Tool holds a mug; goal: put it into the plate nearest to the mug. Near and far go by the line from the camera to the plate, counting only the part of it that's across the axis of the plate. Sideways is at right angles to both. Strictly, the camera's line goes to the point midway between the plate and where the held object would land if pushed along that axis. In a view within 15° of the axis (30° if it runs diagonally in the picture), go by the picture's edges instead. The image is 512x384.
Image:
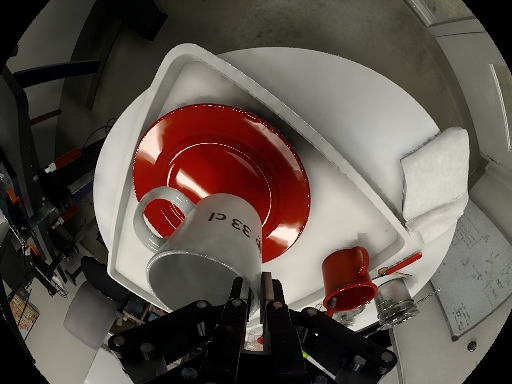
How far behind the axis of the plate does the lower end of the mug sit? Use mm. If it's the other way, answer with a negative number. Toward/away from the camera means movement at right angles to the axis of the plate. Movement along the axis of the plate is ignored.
-20
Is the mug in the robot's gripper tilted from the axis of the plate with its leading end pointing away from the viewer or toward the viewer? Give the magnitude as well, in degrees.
Away, 11°
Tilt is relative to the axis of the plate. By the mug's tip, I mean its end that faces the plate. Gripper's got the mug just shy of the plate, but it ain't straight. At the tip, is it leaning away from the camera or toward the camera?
Away
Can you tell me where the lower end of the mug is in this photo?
[224, 228]
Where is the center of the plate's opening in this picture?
[204, 202]
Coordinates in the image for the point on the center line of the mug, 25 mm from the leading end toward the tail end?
[219, 241]
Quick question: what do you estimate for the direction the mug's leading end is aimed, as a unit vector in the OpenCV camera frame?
[0.05, -0.34, 0.94]
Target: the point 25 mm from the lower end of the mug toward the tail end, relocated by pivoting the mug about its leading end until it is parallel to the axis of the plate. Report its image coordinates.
[218, 245]
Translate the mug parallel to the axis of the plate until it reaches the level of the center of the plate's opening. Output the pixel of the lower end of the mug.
[234, 203]
